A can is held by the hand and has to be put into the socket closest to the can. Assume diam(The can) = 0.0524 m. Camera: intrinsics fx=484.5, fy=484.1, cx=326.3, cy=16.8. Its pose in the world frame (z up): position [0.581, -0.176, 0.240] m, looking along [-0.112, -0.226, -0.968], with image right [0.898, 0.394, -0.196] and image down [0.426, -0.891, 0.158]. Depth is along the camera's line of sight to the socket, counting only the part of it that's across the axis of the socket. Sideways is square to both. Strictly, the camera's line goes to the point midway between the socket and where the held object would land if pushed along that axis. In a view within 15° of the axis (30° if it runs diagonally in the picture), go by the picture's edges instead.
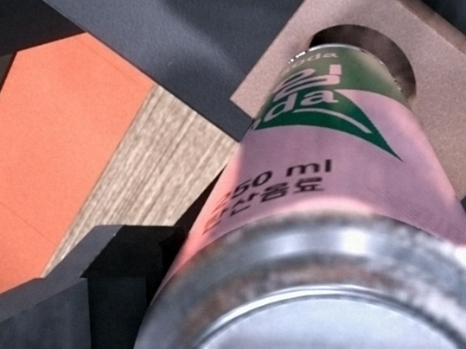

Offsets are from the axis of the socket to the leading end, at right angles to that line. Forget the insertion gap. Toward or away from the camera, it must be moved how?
Toward the camera
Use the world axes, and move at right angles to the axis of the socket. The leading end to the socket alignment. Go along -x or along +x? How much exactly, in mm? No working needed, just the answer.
+x, 1.7 mm
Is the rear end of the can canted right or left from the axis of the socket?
Right
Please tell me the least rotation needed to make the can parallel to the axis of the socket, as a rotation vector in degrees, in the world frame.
[7, -8, 0]
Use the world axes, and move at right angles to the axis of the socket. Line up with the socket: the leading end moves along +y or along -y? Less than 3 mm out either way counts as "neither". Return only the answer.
+y
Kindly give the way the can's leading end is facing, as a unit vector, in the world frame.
[-0.14, -0.12, -0.98]
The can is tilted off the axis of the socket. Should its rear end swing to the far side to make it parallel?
Yes
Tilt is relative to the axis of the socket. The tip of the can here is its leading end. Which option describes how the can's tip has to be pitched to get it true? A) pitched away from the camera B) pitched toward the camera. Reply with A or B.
B
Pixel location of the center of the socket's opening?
[350, 88]
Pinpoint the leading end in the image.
[335, 108]
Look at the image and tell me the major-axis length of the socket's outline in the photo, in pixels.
131 px
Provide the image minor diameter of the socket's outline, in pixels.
123 px
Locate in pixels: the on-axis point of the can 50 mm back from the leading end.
[334, 160]
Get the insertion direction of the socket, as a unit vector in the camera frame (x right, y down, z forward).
[0.20, -0.16, 0.97]
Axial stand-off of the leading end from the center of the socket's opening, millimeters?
14.1 mm
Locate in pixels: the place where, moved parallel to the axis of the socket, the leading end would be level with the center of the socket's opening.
[341, 97]
